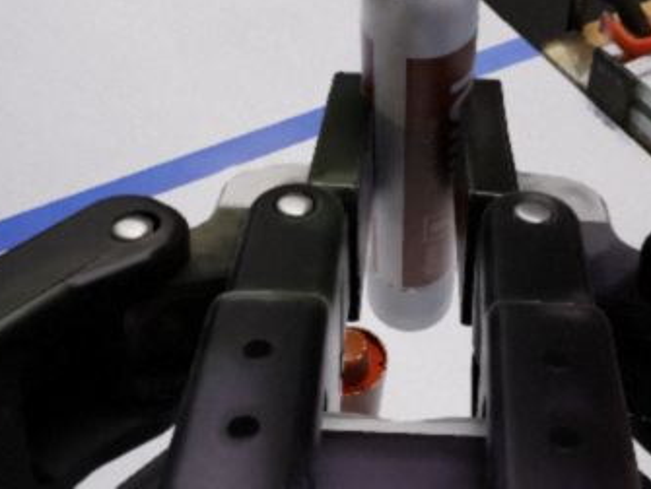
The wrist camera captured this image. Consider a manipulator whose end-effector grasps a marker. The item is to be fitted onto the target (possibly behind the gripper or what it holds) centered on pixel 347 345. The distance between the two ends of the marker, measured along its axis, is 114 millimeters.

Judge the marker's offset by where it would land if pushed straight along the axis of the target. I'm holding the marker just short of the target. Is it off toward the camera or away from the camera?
It's off toward the camera.
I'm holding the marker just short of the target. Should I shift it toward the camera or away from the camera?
I should shift it away from the camera.
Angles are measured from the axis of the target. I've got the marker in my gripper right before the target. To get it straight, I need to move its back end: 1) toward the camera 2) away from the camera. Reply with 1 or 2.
2
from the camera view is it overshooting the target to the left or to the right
to the right
